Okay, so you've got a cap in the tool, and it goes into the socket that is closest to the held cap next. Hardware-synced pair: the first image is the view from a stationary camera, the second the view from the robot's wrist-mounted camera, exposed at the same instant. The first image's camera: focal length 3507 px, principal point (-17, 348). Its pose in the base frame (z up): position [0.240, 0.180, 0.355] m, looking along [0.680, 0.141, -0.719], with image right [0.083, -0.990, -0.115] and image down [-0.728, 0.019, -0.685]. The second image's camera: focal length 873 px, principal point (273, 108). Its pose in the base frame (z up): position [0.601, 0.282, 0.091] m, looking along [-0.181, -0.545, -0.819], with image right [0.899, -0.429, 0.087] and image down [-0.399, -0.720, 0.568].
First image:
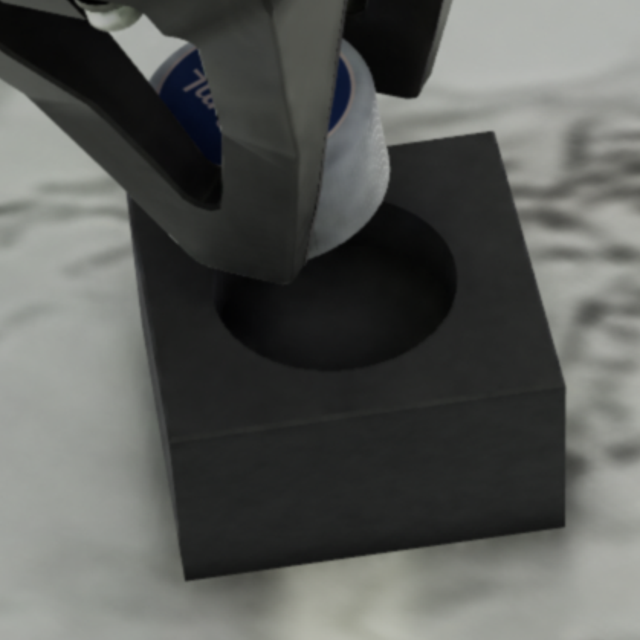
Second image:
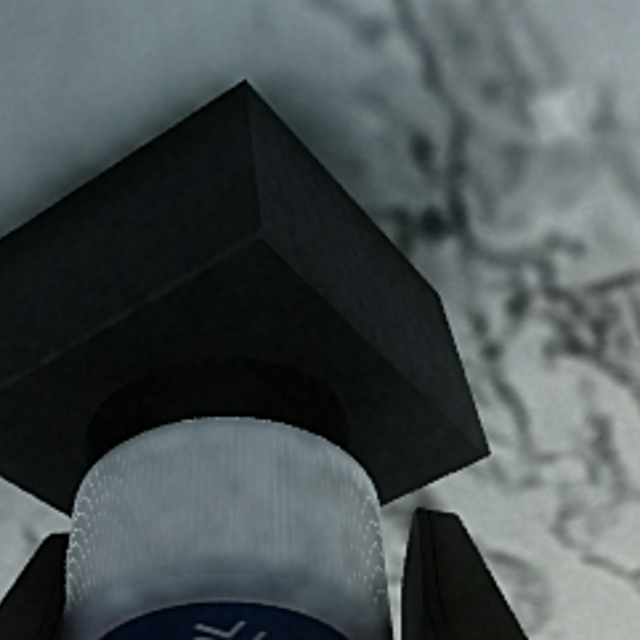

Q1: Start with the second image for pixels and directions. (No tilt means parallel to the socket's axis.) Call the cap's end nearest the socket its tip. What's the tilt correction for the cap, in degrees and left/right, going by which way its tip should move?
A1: 4° left
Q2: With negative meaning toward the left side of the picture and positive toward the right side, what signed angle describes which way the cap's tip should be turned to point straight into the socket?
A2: -4°
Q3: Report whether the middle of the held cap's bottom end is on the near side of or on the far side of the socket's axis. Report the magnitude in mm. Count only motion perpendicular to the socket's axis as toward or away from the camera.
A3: Near side, 8.6 mm
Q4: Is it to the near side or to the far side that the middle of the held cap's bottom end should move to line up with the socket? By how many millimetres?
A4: Far side, 8.6 mm
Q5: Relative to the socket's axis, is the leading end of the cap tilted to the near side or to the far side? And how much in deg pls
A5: Far side, 4°
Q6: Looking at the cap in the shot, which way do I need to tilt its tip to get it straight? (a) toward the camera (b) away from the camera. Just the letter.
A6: a
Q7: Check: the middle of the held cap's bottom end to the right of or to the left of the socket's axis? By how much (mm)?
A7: Right, 0.6 mm
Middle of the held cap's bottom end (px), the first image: (271, 181)
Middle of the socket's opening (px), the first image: (334, 281)
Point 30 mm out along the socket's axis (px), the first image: (323, 111)
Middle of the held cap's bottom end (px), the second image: (227, 517)
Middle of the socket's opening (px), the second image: (218, 446)
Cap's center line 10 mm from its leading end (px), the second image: (225, 618)
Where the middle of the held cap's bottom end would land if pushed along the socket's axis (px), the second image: (222, 400)
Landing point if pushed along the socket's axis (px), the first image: (277, 258)
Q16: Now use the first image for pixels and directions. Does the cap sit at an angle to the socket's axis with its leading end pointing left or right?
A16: Right
